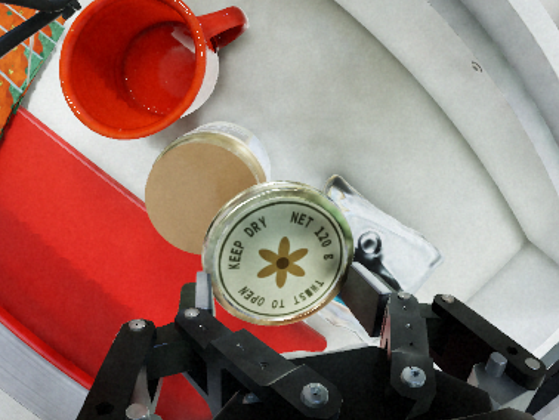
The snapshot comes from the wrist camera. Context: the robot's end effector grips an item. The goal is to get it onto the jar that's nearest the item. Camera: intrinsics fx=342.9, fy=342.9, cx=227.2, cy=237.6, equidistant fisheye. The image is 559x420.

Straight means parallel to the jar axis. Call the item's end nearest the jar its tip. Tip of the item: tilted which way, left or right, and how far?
11° to the left
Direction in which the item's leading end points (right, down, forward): [-0.07, -0.38, 0.92]
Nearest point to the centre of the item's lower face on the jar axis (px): (186, 222)
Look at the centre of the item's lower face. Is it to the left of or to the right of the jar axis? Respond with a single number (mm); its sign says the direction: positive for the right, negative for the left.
47
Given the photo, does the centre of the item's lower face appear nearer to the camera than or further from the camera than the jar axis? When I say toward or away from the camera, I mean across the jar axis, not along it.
Further
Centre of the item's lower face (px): (278, 255)
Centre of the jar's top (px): (200, 201)
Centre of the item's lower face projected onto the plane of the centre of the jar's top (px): (279, 229)
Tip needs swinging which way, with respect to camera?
Toward the camera.
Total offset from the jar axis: 47 mm
